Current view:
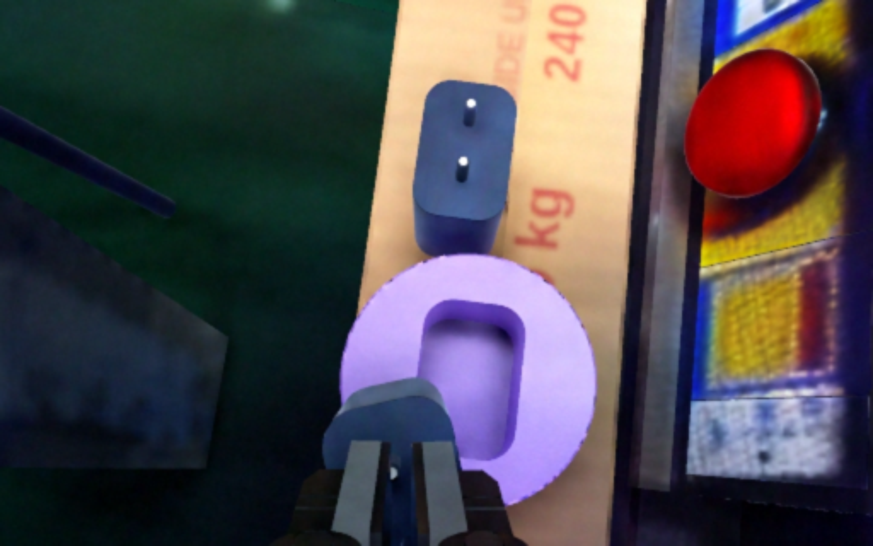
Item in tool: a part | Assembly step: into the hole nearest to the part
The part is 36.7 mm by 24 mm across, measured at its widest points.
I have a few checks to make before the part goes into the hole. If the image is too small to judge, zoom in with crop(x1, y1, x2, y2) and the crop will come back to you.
crop(170, 156, 560, 546)
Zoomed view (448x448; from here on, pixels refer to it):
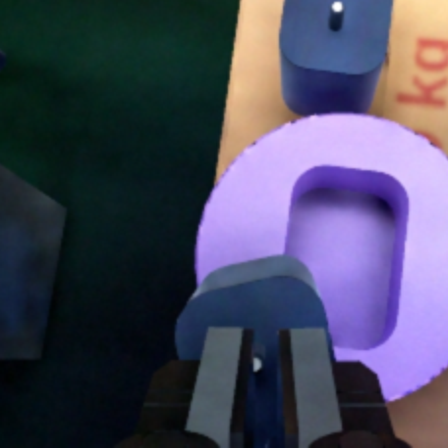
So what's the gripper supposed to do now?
Swing the part's tail end 10° up in the image, pivoting on its bottom. Roll it 20° clockwise, as seen from its tail end. Shift the part 15.6 mm right and 19.4 mm up in the image. Then slide it straight in.
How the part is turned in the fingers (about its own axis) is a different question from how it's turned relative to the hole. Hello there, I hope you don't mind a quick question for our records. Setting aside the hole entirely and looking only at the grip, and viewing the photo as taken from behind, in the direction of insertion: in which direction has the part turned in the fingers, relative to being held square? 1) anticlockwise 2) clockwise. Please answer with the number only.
1
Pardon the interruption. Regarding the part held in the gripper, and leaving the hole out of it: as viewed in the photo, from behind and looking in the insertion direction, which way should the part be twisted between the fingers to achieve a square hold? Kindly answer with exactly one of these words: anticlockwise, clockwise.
clockwise
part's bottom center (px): [268, 348]
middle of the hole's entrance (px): [343, 255]
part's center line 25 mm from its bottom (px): [267, 371]
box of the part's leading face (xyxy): [198, 254, 338, 444]
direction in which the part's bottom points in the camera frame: [-0.03, 0.04, 1.00]
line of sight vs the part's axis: 9°
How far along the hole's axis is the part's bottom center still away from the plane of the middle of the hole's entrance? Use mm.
Unclear when looking along the axis: probably 0 to 14 mm. A look from the side would settle it.
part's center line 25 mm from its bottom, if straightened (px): [265, 347]
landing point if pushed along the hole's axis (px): [268, 349]
